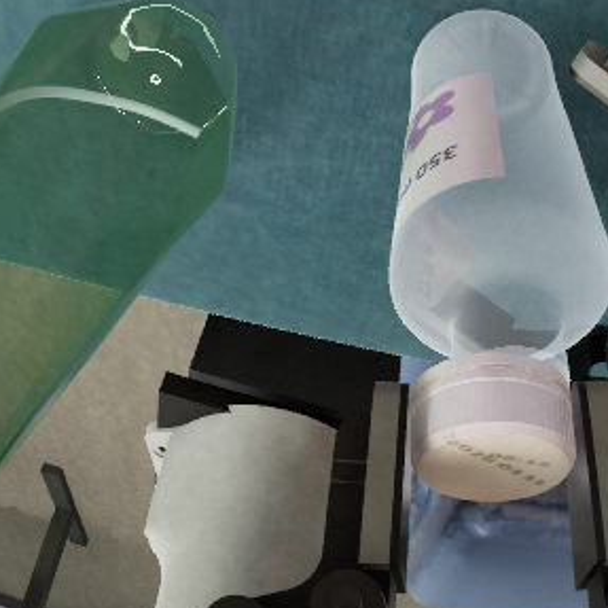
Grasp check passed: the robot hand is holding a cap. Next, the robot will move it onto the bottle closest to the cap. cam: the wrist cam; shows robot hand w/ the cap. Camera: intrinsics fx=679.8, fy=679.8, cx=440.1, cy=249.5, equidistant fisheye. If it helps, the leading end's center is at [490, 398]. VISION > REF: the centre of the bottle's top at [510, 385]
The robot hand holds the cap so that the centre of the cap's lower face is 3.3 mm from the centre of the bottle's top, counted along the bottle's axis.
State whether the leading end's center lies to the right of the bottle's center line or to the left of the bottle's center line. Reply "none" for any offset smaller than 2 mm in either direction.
left
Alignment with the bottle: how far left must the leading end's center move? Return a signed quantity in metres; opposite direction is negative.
-0.0043
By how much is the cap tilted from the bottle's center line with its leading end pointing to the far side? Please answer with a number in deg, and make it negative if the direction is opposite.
-5
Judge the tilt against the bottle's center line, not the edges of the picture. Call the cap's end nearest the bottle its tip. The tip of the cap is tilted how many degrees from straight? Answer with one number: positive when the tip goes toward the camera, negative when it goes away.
+5°
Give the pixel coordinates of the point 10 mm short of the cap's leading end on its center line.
[491, 440]
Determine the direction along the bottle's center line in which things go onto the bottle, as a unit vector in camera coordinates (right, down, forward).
[0.03, -0.64, 0.77]
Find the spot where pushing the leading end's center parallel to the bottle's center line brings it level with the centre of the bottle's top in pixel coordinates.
[490, 385]
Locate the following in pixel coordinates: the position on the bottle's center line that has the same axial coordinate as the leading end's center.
[511, 397]
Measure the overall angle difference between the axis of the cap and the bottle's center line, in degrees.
5
